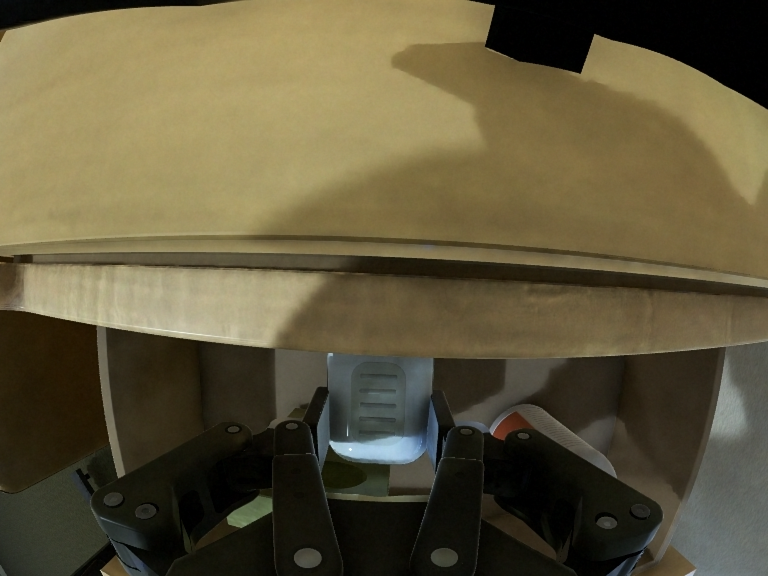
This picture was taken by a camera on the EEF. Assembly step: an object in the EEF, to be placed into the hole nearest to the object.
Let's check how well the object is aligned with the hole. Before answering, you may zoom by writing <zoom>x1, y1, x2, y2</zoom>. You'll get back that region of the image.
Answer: <zoom>230, 156, 650, 576</zoom>
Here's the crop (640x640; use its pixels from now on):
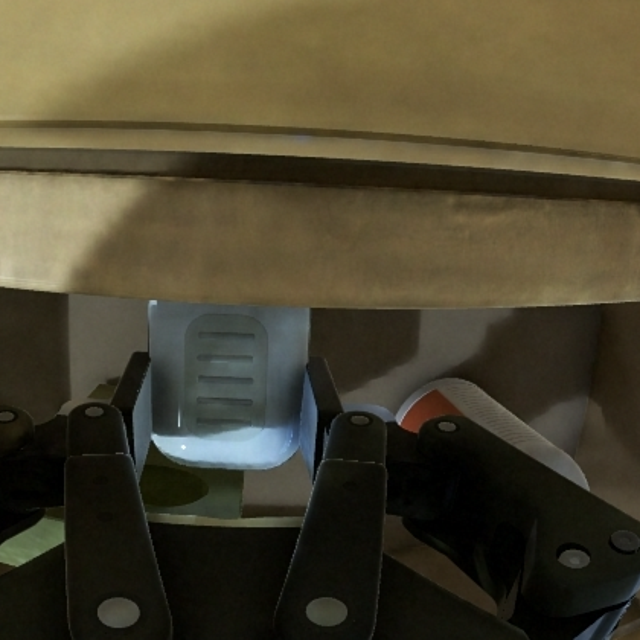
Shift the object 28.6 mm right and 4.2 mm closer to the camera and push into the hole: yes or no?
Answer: No. That move goes the wrong way. Tilt the object's tail end 4 degrees closer to the camera, pivoting on its leading end. Shift the object 28.6 mm left and 4.2 mm closer to the camera. Then slide it straight in.
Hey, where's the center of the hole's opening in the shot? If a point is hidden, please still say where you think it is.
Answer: [127, 481]
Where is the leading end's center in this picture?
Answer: [225, 466]
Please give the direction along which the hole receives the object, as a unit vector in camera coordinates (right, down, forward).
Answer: [-0.05, 1.00, -0.01]
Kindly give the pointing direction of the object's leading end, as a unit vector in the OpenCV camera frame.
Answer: [-0.03, 1.00, -0.08]
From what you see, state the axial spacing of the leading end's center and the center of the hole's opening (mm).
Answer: 3.8
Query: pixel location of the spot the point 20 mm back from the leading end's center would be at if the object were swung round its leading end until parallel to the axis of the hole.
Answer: [228, 406]
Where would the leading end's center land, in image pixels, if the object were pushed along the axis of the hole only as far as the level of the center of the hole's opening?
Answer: [224, 477]
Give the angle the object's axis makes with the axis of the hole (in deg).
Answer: 4
